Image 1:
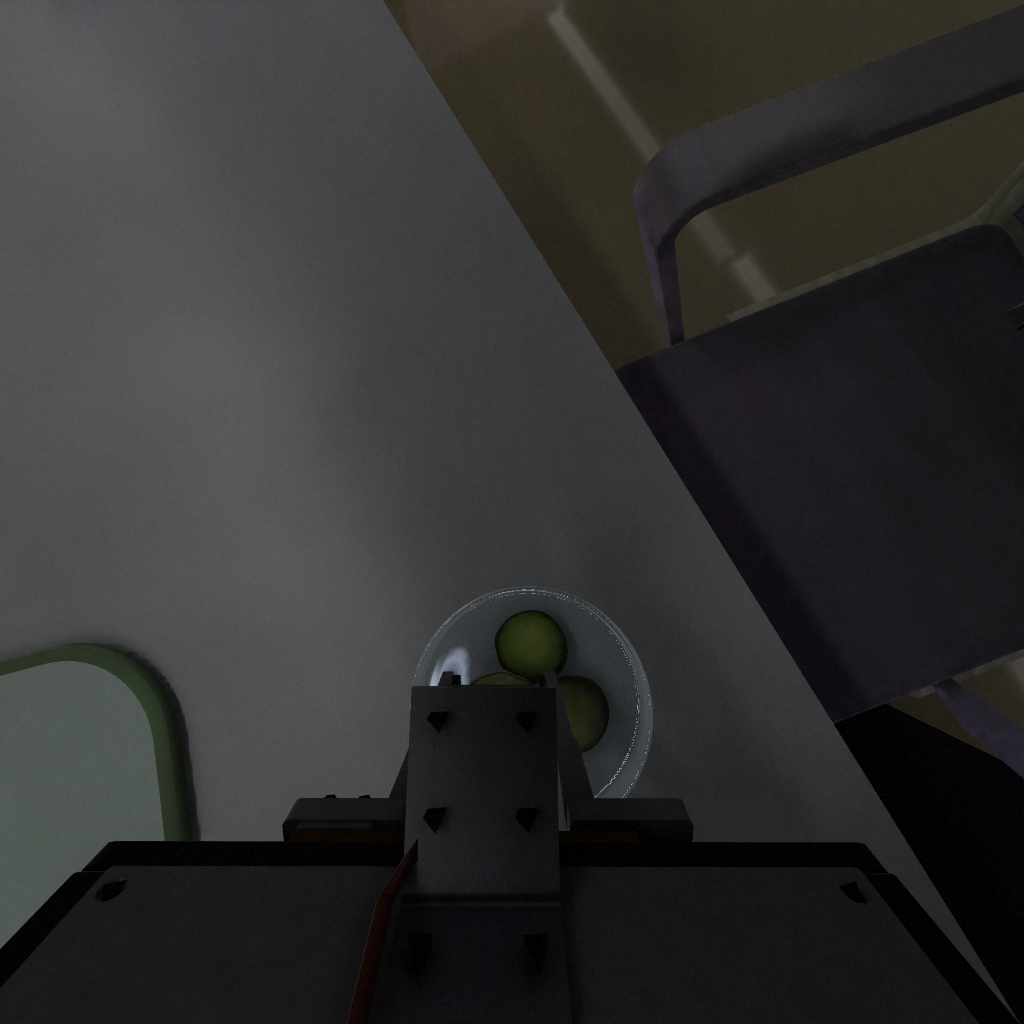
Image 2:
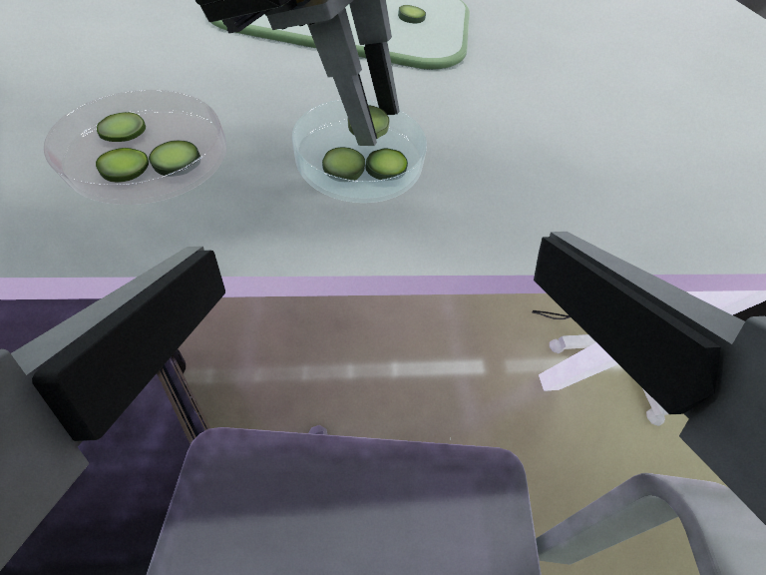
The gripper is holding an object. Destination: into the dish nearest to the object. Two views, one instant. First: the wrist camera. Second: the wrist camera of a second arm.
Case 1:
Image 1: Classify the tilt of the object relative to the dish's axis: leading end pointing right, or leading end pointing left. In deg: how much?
Left, 4°

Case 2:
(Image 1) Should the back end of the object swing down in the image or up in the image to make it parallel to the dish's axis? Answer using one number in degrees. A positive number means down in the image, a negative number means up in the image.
0

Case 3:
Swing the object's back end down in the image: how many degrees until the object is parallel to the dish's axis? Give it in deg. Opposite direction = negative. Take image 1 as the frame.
0

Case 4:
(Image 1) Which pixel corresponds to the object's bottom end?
[498, 708]

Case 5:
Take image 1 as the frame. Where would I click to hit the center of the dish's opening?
[528, 710]

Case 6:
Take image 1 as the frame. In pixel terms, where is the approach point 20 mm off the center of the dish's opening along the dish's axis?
[526, 724]

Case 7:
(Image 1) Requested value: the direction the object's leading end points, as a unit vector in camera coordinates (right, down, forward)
[0.00, 0.16, 0.99]

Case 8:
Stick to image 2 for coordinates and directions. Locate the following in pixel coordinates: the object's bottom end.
[369, 125]

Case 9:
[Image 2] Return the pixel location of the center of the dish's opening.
[360, 135]

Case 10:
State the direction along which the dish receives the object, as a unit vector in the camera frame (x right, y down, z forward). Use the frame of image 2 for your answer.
[-0.09, 0.51, 0.85]

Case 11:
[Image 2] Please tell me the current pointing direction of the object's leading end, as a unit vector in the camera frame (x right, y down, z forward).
[-0.07, 0.46, 0.88]

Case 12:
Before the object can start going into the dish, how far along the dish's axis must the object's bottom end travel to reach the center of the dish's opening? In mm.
2 mm

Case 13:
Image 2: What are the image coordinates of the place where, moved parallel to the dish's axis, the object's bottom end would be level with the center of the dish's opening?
[369, 128]

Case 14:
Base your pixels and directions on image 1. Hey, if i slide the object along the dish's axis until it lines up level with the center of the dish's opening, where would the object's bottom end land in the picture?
[499, 707]
